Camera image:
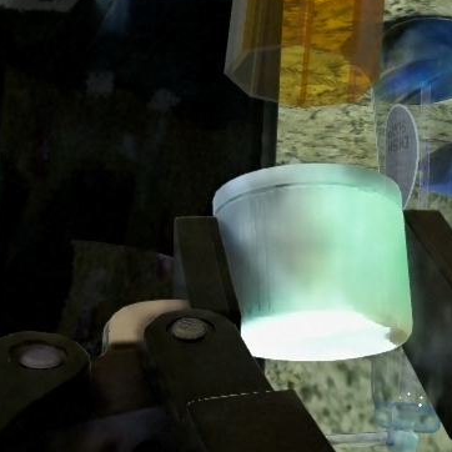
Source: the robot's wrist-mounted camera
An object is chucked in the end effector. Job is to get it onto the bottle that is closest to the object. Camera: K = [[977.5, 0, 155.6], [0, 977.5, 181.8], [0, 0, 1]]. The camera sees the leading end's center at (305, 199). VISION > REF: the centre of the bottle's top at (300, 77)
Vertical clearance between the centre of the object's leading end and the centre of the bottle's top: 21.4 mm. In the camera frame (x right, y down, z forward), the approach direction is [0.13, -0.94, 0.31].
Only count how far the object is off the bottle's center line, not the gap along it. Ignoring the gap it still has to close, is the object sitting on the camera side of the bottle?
No
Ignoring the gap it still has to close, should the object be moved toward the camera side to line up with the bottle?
Yes
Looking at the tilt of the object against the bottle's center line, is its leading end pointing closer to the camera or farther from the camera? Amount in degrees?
Farther, 4°
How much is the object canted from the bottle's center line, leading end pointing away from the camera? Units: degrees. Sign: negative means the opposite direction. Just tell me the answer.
4
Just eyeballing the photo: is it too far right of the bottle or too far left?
It's too far right.
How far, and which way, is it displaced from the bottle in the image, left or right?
2.8 mm right
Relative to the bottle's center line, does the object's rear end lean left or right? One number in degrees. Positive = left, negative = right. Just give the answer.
-7
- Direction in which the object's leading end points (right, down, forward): [0.02, -0.92, 0.39]
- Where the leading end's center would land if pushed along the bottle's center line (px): (315, 85)
